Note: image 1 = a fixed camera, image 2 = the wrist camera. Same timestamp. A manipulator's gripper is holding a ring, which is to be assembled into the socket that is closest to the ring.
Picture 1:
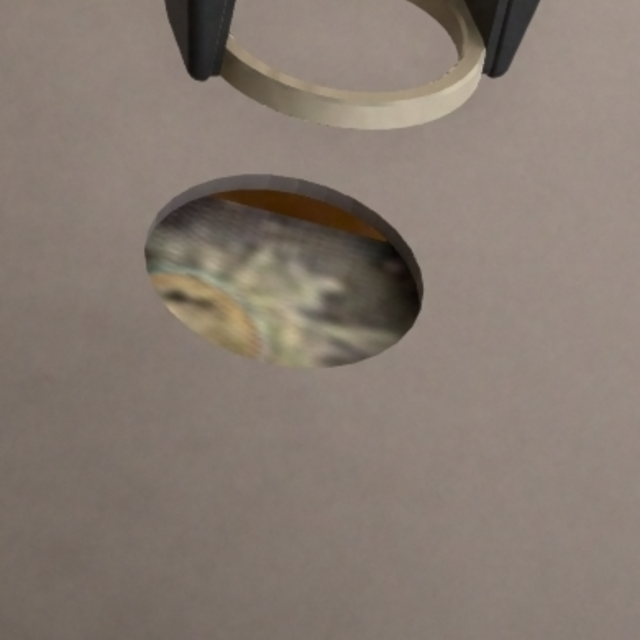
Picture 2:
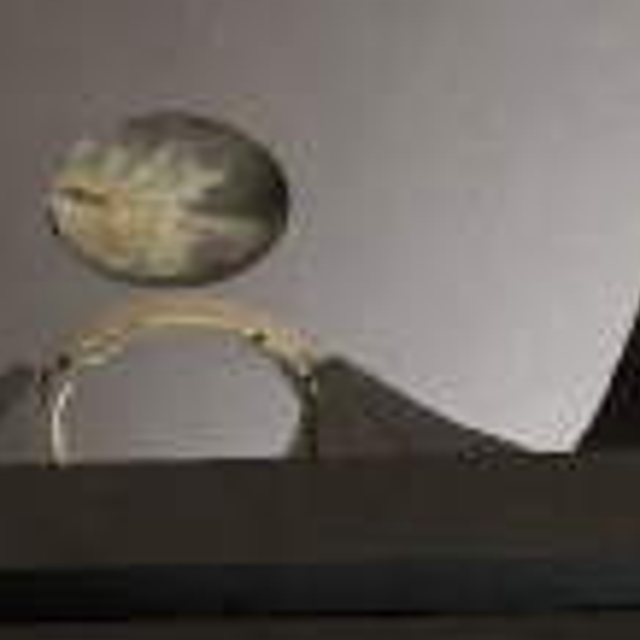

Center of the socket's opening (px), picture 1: x=284, y=269
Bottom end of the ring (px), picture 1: x=338, y=46
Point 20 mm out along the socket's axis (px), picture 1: x=319, y=131
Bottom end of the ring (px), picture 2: x=179, y=406
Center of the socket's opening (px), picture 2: x=168, y=205
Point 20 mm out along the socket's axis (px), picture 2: x=171, y=345
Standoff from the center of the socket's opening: 29 mm
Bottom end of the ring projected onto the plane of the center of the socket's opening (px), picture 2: x=174, y=189
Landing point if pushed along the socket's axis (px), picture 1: x=286, y=252
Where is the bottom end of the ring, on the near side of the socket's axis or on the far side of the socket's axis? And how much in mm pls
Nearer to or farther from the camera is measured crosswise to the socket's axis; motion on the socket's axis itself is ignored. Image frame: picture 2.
Near side, 3 mm
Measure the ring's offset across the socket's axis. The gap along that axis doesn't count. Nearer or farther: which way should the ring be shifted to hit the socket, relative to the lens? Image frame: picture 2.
Farther
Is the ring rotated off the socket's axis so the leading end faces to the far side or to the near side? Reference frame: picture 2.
Far side
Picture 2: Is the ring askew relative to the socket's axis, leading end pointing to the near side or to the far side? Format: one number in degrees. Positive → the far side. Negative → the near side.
6
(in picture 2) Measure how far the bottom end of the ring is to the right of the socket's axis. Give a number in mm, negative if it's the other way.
1
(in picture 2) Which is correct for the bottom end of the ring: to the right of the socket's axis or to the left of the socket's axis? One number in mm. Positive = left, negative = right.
-1
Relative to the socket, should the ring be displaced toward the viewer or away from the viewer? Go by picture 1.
Toward the viewer
